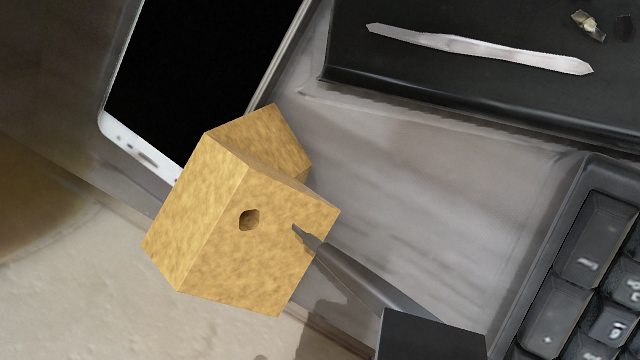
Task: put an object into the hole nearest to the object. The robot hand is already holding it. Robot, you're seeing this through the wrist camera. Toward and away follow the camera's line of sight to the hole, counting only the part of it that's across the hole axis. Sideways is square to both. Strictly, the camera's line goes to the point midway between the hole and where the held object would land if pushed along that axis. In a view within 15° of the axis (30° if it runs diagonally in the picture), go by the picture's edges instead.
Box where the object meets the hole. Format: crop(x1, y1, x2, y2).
crop(220, 120, 390, 290)
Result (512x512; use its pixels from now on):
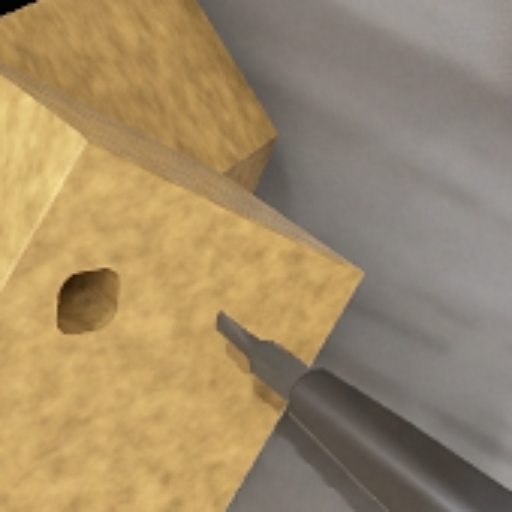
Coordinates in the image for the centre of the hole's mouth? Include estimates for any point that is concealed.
(88, 301)
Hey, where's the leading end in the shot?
(217, 319)
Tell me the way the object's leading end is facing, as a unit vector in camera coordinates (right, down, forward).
[-0.67, -0.47, 0.58]
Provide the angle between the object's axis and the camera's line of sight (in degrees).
55
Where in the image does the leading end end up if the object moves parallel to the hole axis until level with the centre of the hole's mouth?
(92, 218)
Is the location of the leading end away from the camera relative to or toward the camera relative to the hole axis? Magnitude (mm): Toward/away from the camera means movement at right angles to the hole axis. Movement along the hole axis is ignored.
8.0 mm toward
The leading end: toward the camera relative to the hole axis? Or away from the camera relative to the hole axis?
Toward
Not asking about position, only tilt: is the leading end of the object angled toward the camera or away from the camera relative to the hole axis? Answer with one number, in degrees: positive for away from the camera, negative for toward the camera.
-12
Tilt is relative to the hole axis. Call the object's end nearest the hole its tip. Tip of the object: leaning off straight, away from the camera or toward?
Toward
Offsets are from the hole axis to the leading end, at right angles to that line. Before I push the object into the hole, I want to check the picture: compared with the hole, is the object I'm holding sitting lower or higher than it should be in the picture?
higher
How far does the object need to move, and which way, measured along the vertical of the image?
8.0 mm toward the bottom
